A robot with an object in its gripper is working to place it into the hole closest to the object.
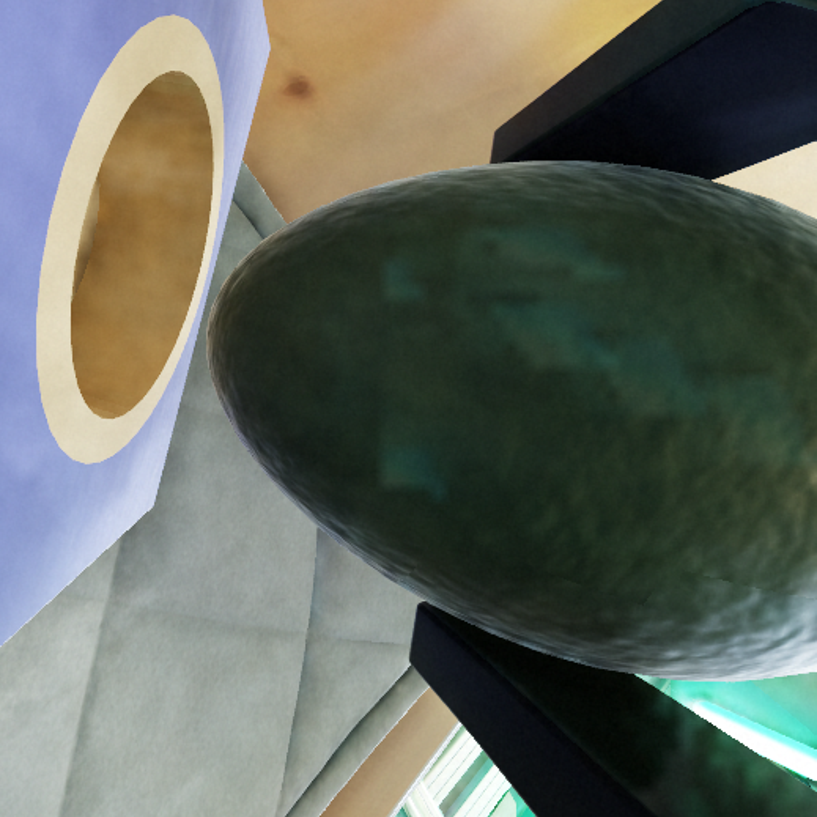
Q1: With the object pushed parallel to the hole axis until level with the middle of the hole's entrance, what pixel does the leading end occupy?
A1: [150, 302]

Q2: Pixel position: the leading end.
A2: [211, 318]

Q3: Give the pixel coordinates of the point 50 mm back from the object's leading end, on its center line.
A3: [577, 403]

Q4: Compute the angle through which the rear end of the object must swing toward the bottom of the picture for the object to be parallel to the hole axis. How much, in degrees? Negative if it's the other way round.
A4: 1

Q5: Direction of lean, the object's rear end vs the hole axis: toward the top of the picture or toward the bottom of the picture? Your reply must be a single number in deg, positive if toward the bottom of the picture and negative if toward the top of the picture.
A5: -1

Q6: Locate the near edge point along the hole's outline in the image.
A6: [82, 223]

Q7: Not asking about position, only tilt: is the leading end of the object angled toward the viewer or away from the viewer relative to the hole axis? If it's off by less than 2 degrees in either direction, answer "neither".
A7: neither

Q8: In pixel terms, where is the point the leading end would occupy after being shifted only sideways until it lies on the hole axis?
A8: [221, 267]

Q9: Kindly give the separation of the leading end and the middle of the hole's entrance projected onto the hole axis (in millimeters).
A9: 9.8 mm
